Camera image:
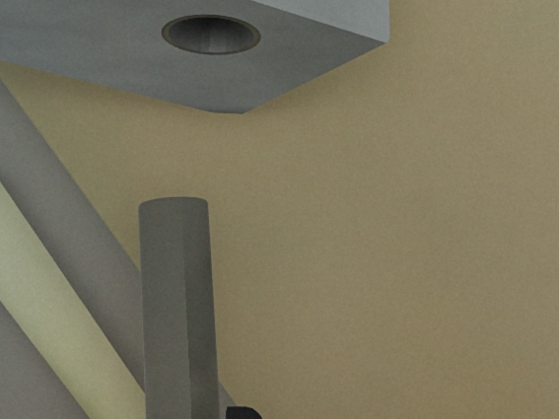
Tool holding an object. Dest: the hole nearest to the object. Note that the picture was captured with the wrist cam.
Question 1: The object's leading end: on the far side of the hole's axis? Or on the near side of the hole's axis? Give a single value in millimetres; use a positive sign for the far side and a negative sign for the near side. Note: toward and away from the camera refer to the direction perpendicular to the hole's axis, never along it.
0.4

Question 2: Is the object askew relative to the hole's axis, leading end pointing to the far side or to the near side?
near side

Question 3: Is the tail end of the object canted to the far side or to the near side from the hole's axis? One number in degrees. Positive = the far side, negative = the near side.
5

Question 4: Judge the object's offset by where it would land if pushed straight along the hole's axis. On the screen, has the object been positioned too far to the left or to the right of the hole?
It has been positioned too far to the left.

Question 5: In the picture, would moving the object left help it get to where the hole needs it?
No

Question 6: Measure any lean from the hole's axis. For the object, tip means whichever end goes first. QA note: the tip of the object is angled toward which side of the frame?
Left
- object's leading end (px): (173, 202)
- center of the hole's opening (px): (211, 35)
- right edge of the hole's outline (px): (254, 38)
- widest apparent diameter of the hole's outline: 86 px
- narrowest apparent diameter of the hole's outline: 35 px
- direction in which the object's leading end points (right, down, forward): [-0.07, -0.95, 0.32]
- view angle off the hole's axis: 66 deg
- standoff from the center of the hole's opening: 21.0 mm
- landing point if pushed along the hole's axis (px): (184, 35)
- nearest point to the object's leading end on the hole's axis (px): (201, 203)
